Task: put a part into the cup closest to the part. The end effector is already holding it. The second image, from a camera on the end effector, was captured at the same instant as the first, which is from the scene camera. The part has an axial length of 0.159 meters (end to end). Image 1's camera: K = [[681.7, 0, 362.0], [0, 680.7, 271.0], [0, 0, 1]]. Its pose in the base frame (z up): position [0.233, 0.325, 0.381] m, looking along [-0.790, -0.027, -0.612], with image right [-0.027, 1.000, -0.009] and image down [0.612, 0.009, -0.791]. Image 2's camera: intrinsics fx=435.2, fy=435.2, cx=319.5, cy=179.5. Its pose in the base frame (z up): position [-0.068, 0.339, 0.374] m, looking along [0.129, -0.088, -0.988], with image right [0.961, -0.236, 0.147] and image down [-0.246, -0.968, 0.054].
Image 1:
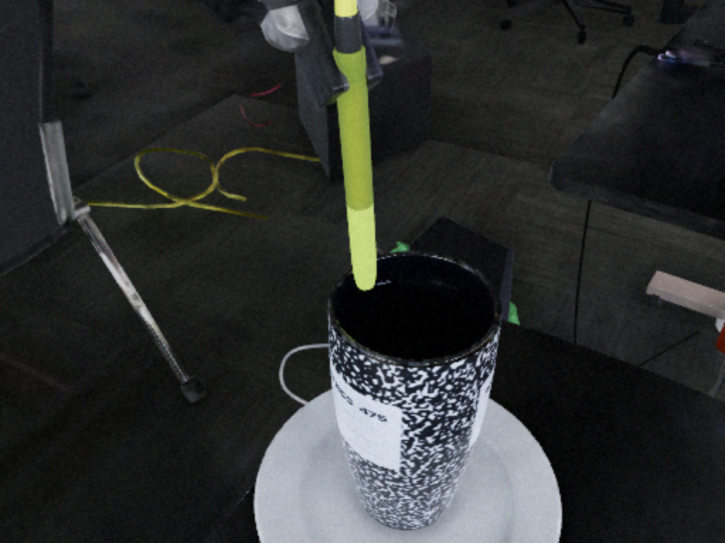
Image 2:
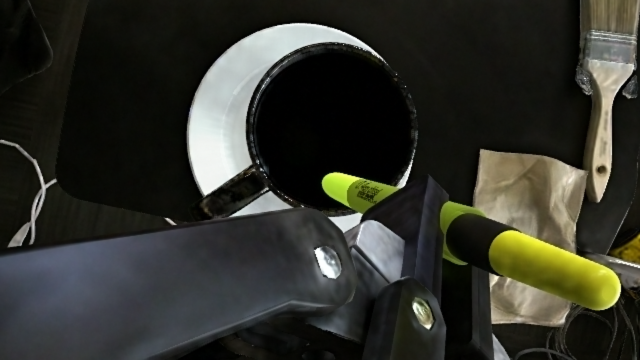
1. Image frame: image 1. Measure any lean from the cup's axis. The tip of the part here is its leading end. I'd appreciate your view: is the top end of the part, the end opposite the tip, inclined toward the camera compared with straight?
Yes
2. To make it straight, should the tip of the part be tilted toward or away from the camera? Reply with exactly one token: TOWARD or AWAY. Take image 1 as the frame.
TOWARD
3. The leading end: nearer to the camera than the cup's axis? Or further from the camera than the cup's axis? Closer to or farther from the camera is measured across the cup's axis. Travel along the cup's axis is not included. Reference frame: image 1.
further
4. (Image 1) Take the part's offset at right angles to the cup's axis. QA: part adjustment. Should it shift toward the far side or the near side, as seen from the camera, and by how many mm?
Near side, 8.2 mm
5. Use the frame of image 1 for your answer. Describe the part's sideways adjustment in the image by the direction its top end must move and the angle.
Right, 2.6°
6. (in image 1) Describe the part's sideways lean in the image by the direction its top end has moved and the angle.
Left, 2.6°
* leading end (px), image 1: (365, 285)
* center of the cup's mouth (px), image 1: (414, 301)
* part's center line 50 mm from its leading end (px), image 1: (359, 204)
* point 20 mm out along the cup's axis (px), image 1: (415, 269)
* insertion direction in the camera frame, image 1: [0.01, 0.79, 0.61]
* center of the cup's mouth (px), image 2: (334, 130)
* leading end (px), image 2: (330, 183)
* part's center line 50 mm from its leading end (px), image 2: (361, 195)
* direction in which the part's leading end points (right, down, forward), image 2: [-0.21, -0.09, 0.97]
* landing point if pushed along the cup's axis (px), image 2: (329, 182)
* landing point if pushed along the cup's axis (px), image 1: (365, 289)
